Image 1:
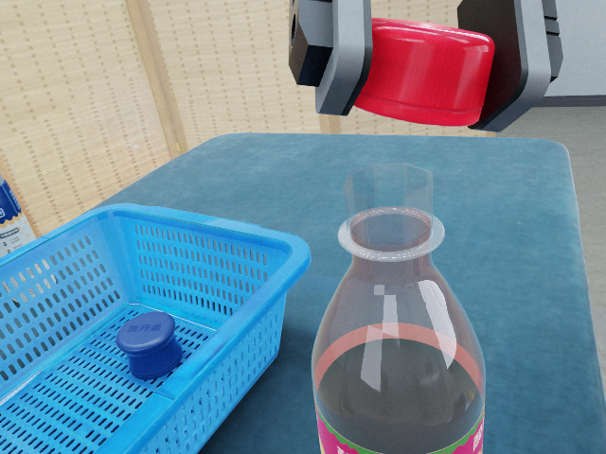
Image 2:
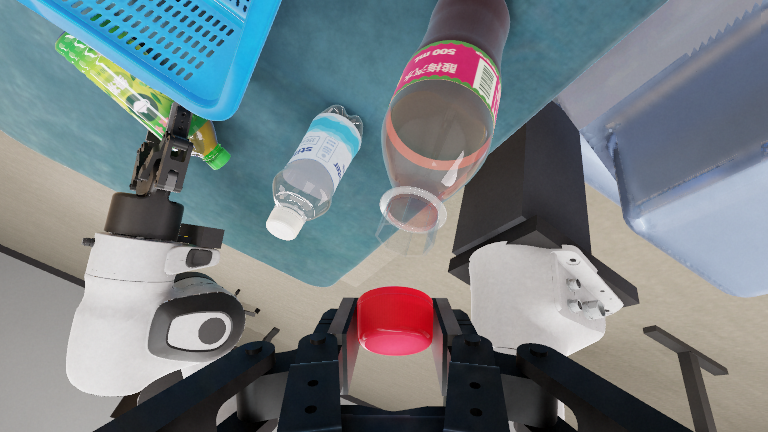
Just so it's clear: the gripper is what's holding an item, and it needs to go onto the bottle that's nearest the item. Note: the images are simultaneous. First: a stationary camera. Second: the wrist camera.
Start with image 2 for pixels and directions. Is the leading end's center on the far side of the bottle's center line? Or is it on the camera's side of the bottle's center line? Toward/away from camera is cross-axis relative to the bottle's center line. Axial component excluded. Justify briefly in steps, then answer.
Image 2: leading end at (395, 303), bottle at (403, 240)
Image 1: leading end at (409, 107), bottle at (388, 179)
Let g be the gap along the axis, d the offset away from image 2's camera, and s the offset to the right in image 2
s ≈ 3.9 mm
In image 2 it looks 26.4 mm out along the axis: 0.82 g + 0.57 d - 0.01 s = 26.4
In image 1 it looks 16.7 mm out along the axis: 0.92 g - 0.4 d + 0.05 s = 16.7
Solving: g = 23.4 mm, d = 12.7 mm
Answer: far side

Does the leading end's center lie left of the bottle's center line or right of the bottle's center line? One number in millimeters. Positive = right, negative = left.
3.9
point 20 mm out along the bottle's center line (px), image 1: (385, 110)
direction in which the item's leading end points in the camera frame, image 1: [-0.13, 0.88, 0.46]
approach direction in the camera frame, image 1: [0.12, 0.87, 0.48]
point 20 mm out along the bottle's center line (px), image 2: (391, 279)
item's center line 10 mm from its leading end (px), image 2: (395, 326)
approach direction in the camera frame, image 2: [0.27, -0.75, 0.61]
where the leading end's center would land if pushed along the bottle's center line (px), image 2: (407, 257)
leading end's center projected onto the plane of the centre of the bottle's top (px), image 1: (410, 196)
